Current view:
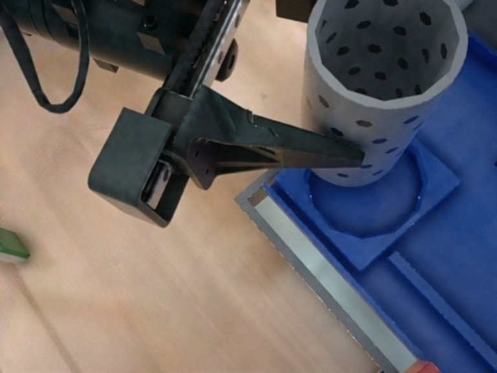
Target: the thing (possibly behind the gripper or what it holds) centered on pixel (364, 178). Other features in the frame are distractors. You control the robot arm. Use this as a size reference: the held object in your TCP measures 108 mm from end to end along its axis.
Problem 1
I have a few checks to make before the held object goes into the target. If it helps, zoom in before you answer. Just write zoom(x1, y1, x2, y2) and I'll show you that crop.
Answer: zoom(160, 0, 470, 310)
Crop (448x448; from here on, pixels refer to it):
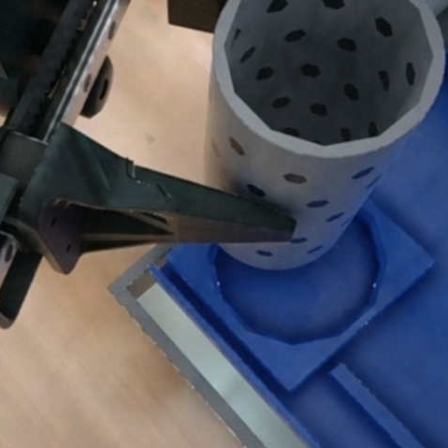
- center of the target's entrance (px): [295, 258]
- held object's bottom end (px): [274, 198]
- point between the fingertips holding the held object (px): [333, 134]
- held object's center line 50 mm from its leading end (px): [293, 145]
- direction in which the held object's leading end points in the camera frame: [0.06, 0.25, 0.97]
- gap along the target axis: 5.6 mm
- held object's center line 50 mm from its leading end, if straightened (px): [273, 140]
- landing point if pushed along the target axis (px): [274, 203]

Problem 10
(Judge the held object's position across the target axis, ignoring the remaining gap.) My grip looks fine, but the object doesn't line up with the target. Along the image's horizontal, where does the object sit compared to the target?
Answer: To the left of it.

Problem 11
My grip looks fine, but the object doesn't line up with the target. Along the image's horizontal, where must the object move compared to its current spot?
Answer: To the right of it.

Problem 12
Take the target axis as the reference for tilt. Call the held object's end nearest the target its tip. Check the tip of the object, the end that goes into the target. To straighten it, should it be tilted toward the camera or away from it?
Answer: Toward the camera

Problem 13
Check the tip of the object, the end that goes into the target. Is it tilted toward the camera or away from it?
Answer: Away from it

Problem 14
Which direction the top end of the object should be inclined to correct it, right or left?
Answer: It should be inclined to the left.

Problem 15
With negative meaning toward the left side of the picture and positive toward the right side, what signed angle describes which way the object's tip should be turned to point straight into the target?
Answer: +7°

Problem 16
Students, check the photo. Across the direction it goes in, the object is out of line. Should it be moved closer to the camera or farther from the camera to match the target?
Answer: Closer

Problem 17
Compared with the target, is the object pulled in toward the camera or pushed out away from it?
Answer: Pushed out
